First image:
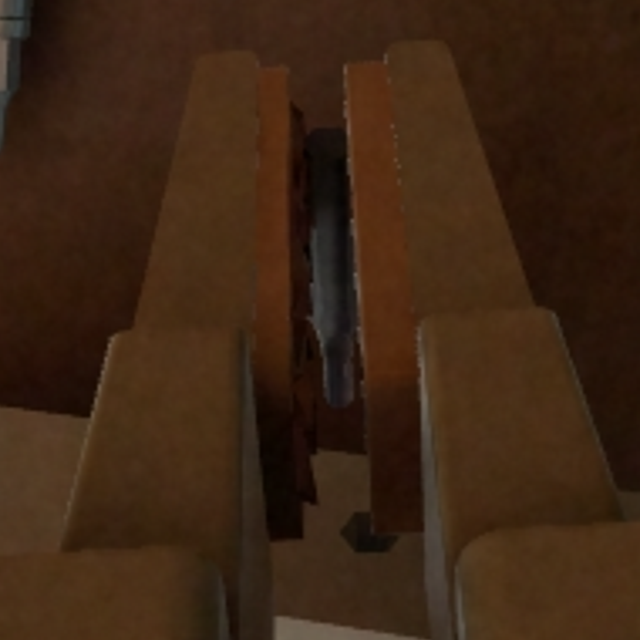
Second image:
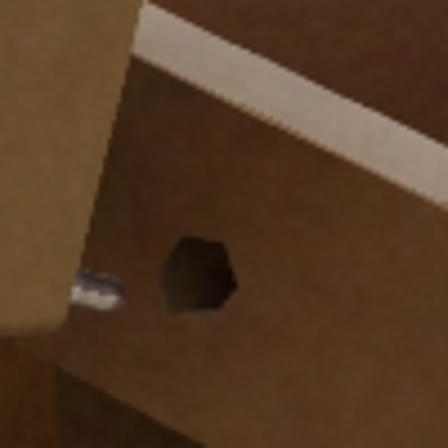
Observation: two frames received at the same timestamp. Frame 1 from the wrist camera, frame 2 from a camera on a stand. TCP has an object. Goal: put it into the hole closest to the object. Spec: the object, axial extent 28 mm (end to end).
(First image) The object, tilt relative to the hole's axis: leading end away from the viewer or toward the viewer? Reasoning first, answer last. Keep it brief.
If it were straight, the object would be seen about 48° from end-on
It's seen about 41° from end-on
Its back end leans 48 - 41 = 7° toward the viewer, so its leading end points away from the viewer
Answer: Away
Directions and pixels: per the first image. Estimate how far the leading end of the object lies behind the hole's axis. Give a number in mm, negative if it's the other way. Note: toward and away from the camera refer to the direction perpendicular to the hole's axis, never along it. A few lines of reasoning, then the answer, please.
The first image: leading end at (339, 401), hole at (371, 531)
The second image: leading end at (111, 296), hole at (196, 278)
Let g be the gap along the axis, d the offset away from the first image's camera, and s the offset to the right in the first image
s ≈ -2.0 mm
In the first image it looks 10.8 mm out along the axis: 0.69 g + 0.73 d + 0.01 s = 10.8
In the second image it looks 0.9 mm across the axis (down is positive): 0.98 d - 0.19 s = 0.9
Solving: g = 15.1 mm, d = 0.5 mm
Answer: 0.5
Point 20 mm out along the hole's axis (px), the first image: (361, 359)
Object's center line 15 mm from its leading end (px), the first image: (333, 273)
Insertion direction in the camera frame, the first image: [0.06, 0.79, 0.62]
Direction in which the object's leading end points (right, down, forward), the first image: [0.04, 0.70, 0.71]
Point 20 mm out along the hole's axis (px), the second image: (37, 282)
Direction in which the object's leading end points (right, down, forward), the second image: [0.25, 0.22, 0.94]
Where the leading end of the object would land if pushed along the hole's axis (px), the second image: (224, 291)
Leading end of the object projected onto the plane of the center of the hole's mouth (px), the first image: (348, 528)
